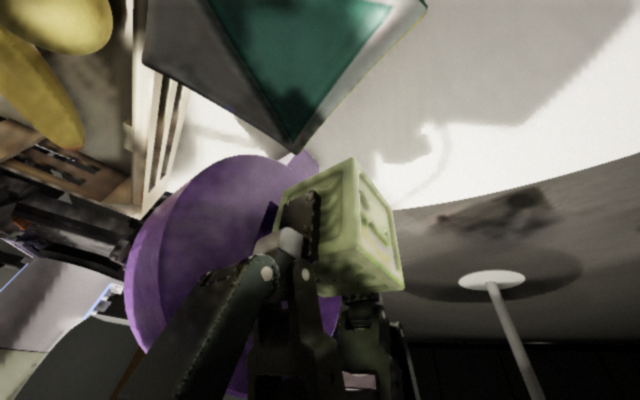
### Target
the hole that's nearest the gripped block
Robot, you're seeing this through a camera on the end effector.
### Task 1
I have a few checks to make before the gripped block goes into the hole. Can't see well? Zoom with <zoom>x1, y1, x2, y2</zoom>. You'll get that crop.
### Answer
<zoom>180, 120, 440, 380</zoom>
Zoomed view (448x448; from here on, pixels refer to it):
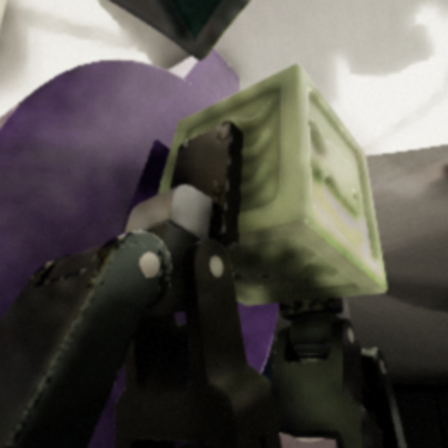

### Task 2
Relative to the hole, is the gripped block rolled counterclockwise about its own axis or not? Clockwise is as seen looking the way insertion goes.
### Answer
yes

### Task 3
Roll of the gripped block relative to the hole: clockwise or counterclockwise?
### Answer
counterclockwise
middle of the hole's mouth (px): [185, 227]
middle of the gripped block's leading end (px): [210, 212]
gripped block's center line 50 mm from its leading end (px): [331, 178]
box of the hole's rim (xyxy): [105, 137, 234, 320]
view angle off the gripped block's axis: 51°
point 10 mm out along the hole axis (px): [203, 223]
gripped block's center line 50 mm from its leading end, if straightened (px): [331, 180]
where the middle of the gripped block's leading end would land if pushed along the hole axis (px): [183, 220]
